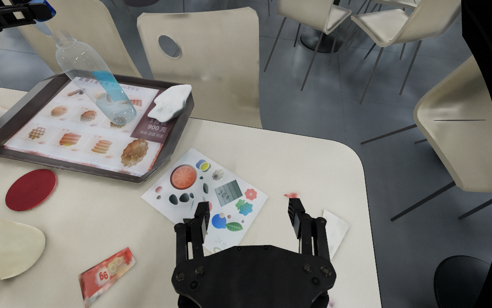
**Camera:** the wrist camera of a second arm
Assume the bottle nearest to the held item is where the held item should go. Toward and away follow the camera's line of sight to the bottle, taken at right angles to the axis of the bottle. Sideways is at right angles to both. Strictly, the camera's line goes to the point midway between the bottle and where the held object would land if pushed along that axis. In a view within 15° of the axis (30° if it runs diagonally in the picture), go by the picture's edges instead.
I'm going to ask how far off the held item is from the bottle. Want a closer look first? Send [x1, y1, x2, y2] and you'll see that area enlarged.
[0, 0, 100, 100]
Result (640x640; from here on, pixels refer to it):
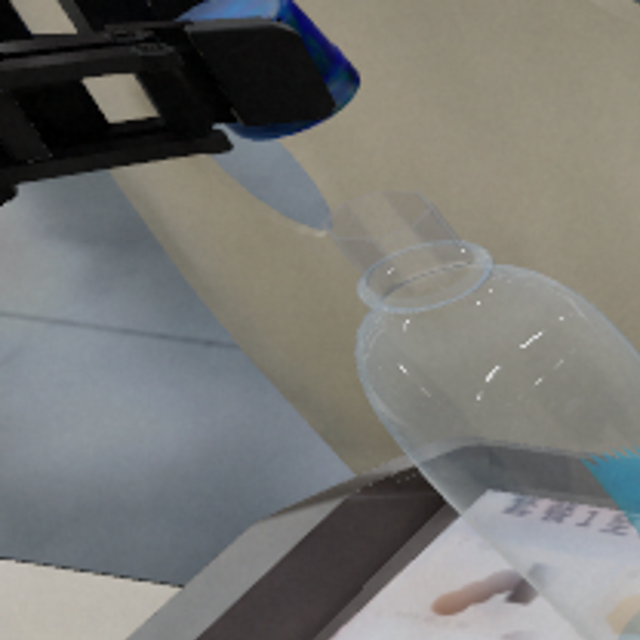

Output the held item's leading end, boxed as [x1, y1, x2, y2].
[230, 64, 362, 141]

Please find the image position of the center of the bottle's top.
[378, 214]

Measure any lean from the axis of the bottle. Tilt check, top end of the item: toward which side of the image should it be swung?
Right

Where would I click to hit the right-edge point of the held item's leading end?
[359, 72]

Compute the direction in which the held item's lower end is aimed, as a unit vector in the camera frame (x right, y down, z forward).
[0.08, 0.43, 0.90]

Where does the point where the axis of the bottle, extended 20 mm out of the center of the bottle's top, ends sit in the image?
[309, 128]

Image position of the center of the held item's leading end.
[296, 102]

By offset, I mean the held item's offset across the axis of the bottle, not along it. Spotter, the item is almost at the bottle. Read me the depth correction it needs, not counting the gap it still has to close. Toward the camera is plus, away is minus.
+6.6 mm

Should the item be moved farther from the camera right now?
No

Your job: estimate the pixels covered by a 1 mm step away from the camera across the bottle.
2.0

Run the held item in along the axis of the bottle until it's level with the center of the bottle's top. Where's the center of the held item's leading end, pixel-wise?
[376, 202]
